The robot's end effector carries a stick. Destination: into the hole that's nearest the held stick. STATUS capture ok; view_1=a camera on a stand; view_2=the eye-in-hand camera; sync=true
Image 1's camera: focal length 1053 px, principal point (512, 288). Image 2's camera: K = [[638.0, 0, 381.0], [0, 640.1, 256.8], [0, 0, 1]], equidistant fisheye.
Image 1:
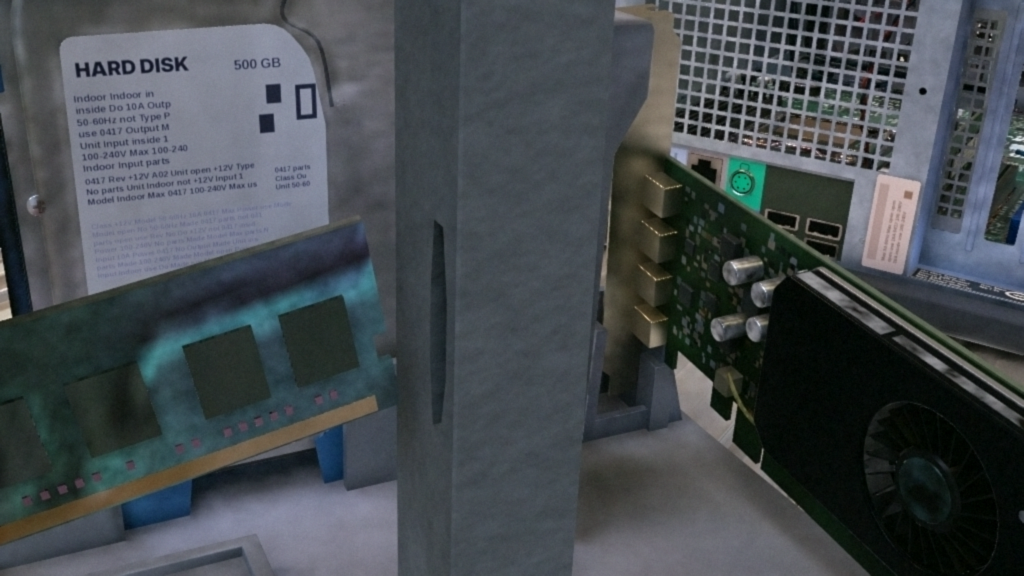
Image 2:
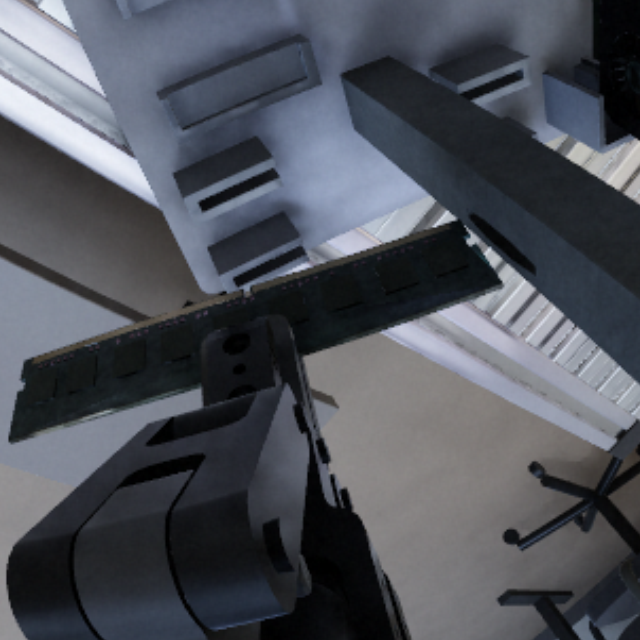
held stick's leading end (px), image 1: (381, 313)
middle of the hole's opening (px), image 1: (438, 331)
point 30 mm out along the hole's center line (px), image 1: (229, 367)
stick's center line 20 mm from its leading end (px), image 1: (244, 357)
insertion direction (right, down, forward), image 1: [0.90, -0.14, 0.41]
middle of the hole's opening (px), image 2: (499, 240)
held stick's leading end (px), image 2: (480, 250)
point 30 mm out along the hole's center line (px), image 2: (402, 288)
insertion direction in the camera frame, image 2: [0.88, -0.42, 0.22]
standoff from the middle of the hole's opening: 7.7 mm
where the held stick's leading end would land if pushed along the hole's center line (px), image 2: (505, 238)
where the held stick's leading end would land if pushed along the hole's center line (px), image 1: (431, 305)

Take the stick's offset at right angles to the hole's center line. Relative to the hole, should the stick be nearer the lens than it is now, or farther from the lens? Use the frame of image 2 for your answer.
Farther

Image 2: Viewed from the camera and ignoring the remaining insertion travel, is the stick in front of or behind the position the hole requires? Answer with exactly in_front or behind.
in_front

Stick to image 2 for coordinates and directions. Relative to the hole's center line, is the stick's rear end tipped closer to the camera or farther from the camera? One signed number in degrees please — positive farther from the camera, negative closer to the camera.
+7

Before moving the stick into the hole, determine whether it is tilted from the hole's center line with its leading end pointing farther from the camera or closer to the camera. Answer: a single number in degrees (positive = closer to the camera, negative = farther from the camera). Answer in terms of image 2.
+7

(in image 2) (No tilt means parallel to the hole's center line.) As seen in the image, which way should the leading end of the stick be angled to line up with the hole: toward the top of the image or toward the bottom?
top

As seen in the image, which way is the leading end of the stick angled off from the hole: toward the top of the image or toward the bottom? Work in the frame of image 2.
bottom
